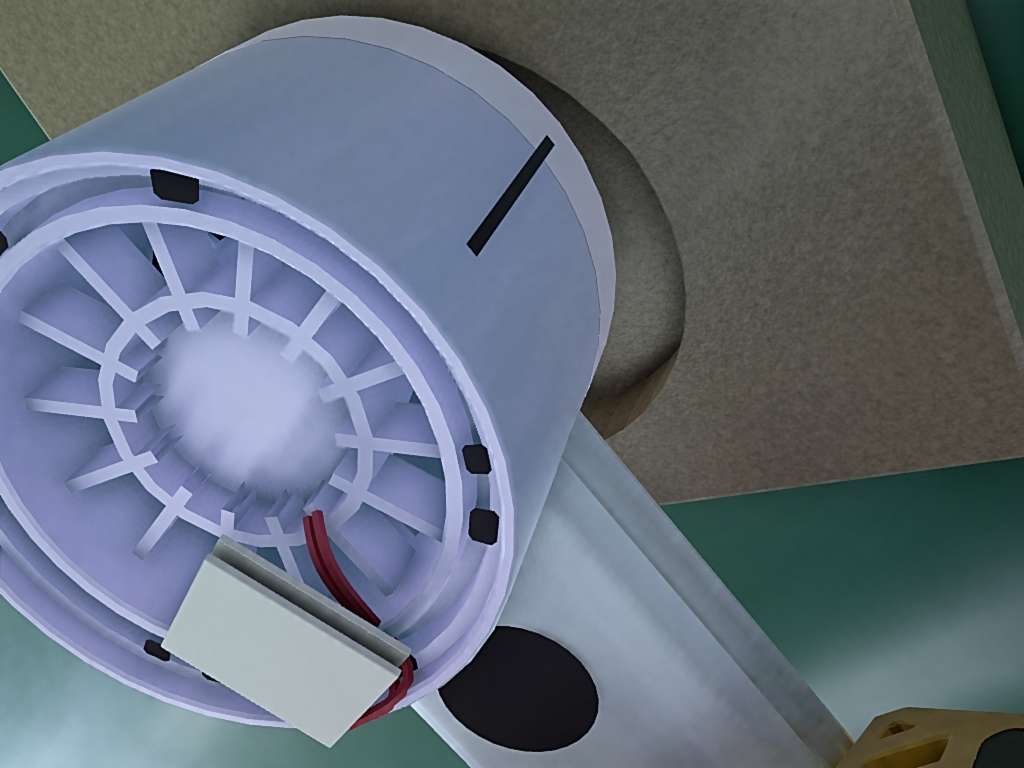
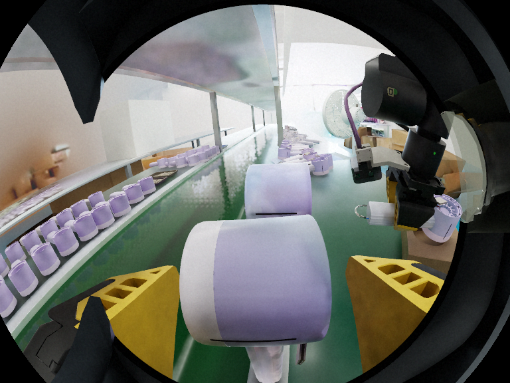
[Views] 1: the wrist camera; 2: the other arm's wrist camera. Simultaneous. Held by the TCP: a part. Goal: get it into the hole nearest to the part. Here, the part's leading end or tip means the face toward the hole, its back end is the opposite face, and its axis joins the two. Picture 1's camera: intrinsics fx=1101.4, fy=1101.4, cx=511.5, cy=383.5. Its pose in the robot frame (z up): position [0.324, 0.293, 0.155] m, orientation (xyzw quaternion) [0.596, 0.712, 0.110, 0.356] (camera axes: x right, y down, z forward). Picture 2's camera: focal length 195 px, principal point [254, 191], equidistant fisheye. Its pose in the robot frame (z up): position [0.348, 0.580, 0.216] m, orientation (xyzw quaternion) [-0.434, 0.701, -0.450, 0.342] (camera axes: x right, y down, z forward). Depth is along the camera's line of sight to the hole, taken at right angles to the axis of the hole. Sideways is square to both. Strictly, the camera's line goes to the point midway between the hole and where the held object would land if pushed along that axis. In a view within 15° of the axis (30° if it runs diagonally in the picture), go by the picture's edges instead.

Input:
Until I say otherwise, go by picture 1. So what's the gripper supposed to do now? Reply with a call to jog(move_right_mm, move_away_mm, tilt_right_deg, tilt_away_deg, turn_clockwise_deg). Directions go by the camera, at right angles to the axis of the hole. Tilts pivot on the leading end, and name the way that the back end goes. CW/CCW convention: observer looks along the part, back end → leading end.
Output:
jog(8.6, 3.7, -1, 11, 0)
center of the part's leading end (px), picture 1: [384, 256]
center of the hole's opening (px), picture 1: [452, 272]
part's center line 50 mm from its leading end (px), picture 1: [207, 457]
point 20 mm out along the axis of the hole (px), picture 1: [390, 349]
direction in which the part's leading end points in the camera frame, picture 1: [0.24, -0.48, 0.84]
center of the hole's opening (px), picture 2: [429, 234]
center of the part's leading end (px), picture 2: [435, 229]
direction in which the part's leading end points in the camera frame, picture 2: [0.15, 0.84, 0.53]
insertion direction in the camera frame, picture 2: [0.09, 0.93, 0.36]
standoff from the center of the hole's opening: 11.2 mm
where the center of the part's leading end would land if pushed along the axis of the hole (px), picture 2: [433, 235]
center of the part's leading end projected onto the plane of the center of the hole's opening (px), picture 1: [420, 217]

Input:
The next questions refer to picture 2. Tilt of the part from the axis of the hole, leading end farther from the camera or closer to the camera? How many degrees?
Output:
farther, 9 deg

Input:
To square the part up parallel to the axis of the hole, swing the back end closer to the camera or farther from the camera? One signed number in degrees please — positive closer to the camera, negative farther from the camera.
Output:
-9
